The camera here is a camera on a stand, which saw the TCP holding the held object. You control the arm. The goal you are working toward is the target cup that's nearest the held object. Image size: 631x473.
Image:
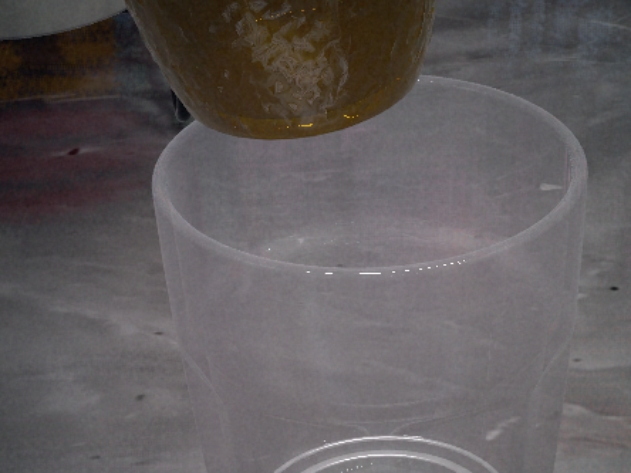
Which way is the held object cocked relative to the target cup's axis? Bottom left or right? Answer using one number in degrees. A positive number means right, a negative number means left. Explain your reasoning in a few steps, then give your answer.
Bottom at (302, 80)
10 mm back along its center line: (295, 36)
If it were straight, that would be at (300, 34)
The difference has a component of 5.2 px left
At about 5.09 px/mm, that's 5.2 / 5.09 = 1.0 mm
Its top leans asin(1.0 / 10) = 6° that way, so its bottom points right
So: 6
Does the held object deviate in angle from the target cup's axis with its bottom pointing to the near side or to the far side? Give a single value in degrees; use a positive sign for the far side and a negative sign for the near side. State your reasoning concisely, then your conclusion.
Bottom at (302, 80)
10 mm back along its center line: (295, 36)
If it were straight, that would be at (300, 34)
The difference has a component of 1.1 px to the near side
At about 2.12 px/mm, that's 1.1 / 2.12 = 0.5 mm
Its top leans asin(0.5 / 10) = 3° that way, so its bottom points to the far side
So: 3
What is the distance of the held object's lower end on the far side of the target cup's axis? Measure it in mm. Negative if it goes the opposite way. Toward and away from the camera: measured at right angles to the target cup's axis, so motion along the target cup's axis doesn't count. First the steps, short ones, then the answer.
Bottom at (302, 80), target cup at (369, 165)
Gap along the axis ≈ 6.9 mm
Pushed straight in, it lands at (304, 111)
Its miss has a component of 56.9 px to the far side
Scale that way ≈ 2.3 px/mm
Offset = 56.9 / 2.3 = 24.7 mm
So: 24.7
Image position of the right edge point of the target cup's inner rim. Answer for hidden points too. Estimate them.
(573, 156)
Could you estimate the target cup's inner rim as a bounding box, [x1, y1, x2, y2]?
[165, 77, 572, 265]
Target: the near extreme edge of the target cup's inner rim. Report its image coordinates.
(376, 266)
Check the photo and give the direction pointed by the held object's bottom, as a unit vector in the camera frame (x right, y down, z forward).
[0.14, 0.83, 0.54]
